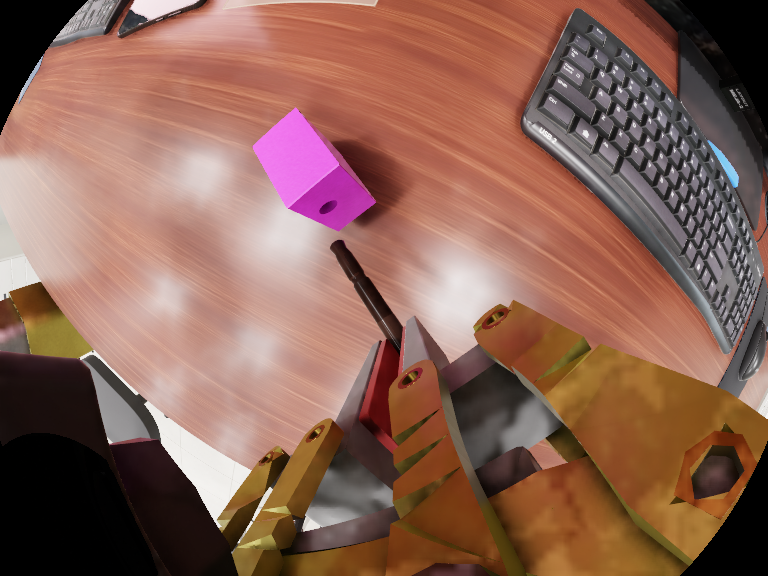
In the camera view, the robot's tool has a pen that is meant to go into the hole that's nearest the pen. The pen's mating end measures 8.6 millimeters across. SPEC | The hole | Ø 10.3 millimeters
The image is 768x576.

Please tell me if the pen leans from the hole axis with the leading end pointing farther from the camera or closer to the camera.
Farther
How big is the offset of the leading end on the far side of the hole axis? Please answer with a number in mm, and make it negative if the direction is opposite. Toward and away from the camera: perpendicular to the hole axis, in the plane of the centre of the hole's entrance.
5.5
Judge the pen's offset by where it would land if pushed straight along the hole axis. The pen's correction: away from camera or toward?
Toward the camera.
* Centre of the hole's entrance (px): [328, 207]
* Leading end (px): [336, 244]
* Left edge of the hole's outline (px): [319, 213]
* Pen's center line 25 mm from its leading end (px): [362, 284]
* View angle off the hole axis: 62 deg
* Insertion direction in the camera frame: [-0.55, -0.82, 0.14]
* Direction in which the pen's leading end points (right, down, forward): [-0.55, -0.79, 0.27]
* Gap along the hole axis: 16.6 mm
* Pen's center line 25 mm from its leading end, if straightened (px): [363, 286]
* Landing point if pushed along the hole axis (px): [319, 218]
